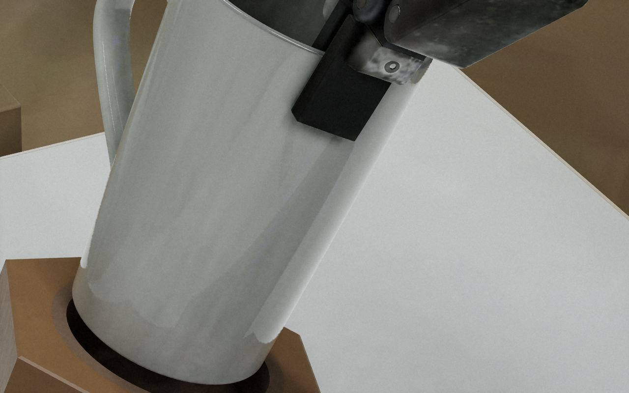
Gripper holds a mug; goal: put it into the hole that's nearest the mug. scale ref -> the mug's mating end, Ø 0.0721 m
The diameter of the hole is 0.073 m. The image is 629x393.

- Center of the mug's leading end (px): [169, 321]
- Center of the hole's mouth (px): [169, 344]
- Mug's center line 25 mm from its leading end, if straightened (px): [195, 259]
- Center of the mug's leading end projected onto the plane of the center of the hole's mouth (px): [164, 332]
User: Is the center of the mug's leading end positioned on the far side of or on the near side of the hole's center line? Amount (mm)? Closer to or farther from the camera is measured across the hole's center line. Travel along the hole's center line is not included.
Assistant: Far side, 6.3 mm
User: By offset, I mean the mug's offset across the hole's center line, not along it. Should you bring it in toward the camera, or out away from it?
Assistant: In toward the camera
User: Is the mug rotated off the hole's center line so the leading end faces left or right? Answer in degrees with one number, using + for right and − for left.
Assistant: -1
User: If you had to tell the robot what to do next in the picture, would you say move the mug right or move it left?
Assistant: I'd say move it right.
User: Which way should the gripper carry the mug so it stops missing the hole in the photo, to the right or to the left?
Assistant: It should carry it to the right.
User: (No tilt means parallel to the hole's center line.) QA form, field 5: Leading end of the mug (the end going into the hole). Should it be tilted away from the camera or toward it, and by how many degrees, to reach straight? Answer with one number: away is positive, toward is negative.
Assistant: -3°
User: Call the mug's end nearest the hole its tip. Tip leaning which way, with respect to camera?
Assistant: Away from the camera.
